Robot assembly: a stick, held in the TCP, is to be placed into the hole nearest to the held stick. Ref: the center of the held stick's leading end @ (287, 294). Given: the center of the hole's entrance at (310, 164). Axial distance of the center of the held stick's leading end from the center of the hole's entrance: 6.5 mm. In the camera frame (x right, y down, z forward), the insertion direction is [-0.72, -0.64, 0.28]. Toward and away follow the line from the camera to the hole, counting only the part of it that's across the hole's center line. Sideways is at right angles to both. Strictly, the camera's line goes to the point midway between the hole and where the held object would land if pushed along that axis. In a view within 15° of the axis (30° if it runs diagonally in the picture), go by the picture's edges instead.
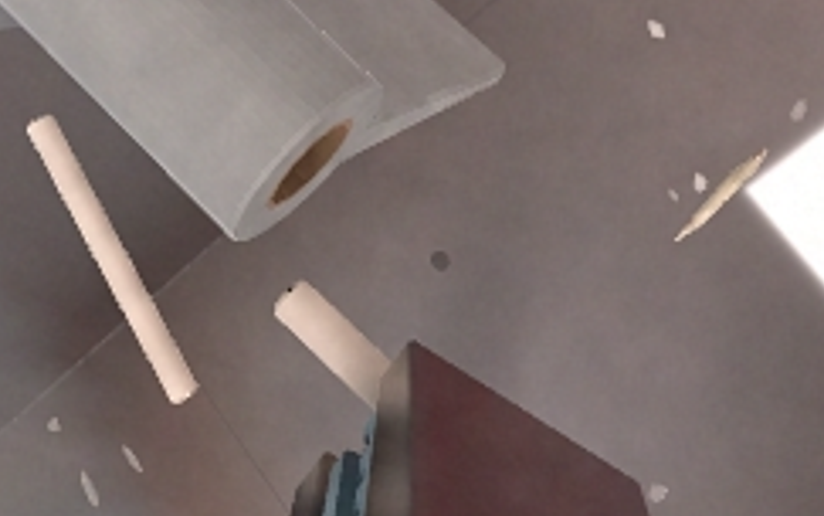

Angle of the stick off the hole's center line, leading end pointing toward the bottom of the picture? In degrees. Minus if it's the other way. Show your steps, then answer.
Leading end at (287, 294)
10 mm back along its center line: (366, 370)
If it were straight, that would be at (364, 373)
The difference has a component of 3.4 px toward the top of the picture
At about 11.38 px/mm, that's 3.4 / 11.38 = 0.3 mm
Its tail end leans asin(0.3 / 10) = 2° that way, so its leading end points toward the bottom of the picture
Answer: 2
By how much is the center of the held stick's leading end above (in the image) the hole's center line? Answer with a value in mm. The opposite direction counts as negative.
-10.0
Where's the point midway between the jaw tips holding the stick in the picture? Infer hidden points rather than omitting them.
(466, 511)
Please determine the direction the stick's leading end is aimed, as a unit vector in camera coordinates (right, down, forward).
[-0.73, -0.61, 0.30]
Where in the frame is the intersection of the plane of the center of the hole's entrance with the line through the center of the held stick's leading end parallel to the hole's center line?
(238, 245)
